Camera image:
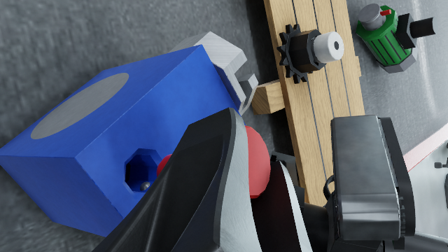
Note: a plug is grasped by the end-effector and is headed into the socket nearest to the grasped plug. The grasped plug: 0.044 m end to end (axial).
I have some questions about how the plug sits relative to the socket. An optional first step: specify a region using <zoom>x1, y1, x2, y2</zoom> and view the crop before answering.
<zoom>70, 42, 280, 252</zoom>
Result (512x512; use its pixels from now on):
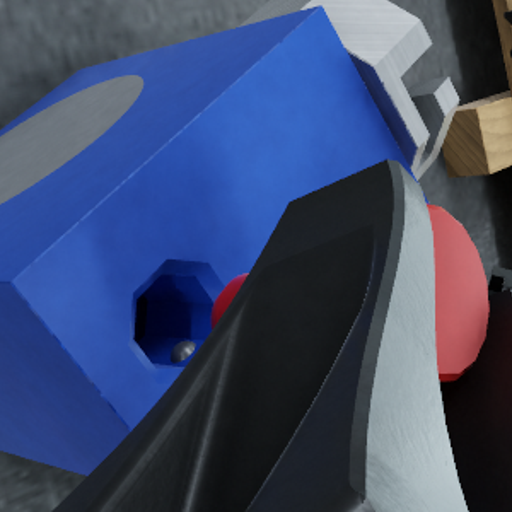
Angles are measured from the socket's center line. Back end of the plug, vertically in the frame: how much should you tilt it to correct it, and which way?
8°, down
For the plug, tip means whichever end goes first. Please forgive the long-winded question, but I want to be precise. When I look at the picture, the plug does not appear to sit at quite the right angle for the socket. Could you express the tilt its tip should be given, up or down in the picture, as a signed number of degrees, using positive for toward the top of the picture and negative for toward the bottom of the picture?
+8°
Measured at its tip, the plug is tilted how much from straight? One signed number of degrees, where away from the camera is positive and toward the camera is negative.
-5°
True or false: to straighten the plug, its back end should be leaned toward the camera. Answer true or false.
true
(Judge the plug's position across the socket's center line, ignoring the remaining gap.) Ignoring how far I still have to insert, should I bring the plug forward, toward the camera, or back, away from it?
I should bring it forward.
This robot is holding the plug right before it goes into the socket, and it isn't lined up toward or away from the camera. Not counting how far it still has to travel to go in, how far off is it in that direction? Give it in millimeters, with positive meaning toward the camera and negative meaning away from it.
-2.2 mm
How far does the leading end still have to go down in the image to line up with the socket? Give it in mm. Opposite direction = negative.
0.4
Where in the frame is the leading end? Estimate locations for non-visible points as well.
x=236, y=322
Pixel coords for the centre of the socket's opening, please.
x=183, y=321
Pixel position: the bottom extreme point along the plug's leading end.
x=237, y=361
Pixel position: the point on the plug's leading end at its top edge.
x=235, y=283
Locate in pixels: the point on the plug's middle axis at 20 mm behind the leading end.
x=321, y=309
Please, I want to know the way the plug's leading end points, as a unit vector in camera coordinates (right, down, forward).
[-0.77, 0.18, 0.61]
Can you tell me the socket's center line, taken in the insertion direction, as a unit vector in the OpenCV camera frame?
[-0.72, 0.05, 0.69]
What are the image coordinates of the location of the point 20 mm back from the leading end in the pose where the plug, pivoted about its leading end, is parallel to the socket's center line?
x=314, y=326
